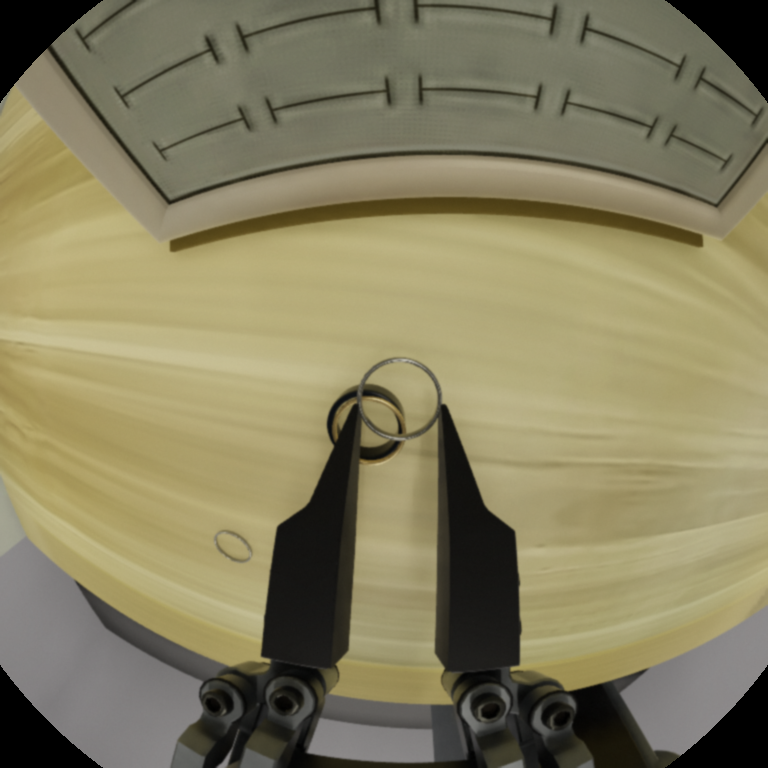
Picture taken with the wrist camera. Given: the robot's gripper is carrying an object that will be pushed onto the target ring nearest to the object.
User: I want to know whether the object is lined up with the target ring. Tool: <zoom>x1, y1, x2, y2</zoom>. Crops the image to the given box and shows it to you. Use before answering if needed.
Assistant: <zoom>270, 260, 550, 540</zoom>
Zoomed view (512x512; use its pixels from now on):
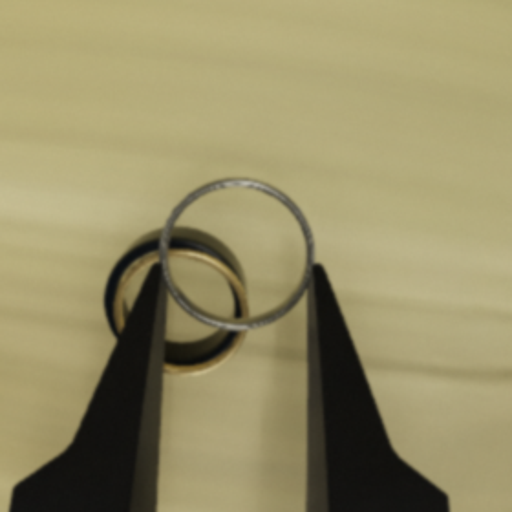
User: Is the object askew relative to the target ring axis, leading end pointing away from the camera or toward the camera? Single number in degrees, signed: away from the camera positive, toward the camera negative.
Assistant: 3
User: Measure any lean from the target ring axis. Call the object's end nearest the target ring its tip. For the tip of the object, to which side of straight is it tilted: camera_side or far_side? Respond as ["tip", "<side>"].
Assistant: ["tip", "far_side"]
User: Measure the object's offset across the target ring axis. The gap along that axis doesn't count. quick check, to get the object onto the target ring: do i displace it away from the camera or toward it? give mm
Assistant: away from the camera, 14.4 mm
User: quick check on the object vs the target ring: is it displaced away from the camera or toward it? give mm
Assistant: toward the camera, 14.4 mm
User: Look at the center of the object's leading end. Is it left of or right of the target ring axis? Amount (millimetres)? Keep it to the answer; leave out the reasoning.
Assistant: 6.2 mm right
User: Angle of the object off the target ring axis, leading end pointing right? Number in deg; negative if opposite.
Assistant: 0
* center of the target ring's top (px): (180, 316)
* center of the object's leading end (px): (237, 253)
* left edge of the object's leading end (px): (162, 237)
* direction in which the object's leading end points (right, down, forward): [0.06, -0.21, 0.98]
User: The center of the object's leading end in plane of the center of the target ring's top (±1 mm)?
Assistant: no
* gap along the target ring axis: 7.3 mm
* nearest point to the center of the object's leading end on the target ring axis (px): (174, 336)
